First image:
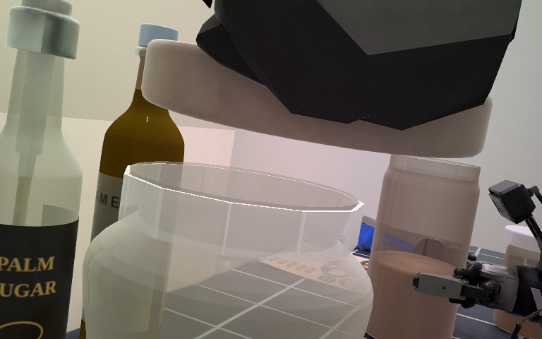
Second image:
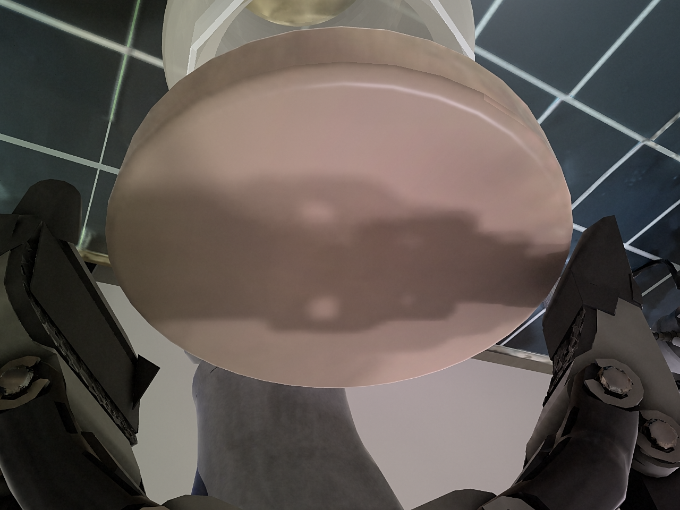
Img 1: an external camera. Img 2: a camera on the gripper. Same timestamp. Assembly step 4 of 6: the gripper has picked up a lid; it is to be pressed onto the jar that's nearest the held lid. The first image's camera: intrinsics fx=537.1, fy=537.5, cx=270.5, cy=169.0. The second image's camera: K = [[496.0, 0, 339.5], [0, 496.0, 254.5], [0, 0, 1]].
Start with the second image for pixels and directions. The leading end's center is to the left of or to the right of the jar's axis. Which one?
left

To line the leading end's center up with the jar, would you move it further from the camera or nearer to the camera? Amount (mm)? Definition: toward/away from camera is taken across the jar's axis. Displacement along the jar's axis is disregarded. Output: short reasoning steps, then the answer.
The second image: leading end at [339, 230], jar at [332, 124]
The first image: leading end at [308, 121], jar at [245, 183]
Let g be the gap along the axis, d the offset away from the second image's camera, and s the offset to the right in the second image
s ≈ -3.2 mm
In the second image it looks 26.7 mm out along the axis: 0.54 g + 0.84 d + 0.02 s = 26.7
In the first image it looks 22.8 mm out along the axis: 0.99 g + 0.02 d + 0.13 s = 22.8
Solving: g = 23.1 mm, d = 17.0 mm
So: nearer, 17.0 mm

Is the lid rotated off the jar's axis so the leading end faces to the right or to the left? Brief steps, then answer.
Leading end at [339, 230]
10 mm back along its center line: [340, 259]
If it were straight, that would be at [344, 258]
The difference has a component of 3.7 px to the left
At about 4.05 px/mm, that's 3.7 / 4.05 = 0.9 mm
Its rear end leans asin(0.9 / 10) = 5° that way, so its leading end points to the right
So: right
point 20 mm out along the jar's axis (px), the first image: [254, 123]
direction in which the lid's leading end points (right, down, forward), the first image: [-0.16, 0.97, 0.19]
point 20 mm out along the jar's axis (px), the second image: [341, 169]
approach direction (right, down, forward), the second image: [-0.12, -0.72, 0.68]
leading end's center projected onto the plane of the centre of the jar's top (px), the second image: [330, 176]
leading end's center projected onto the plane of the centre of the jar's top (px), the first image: [297, 191]
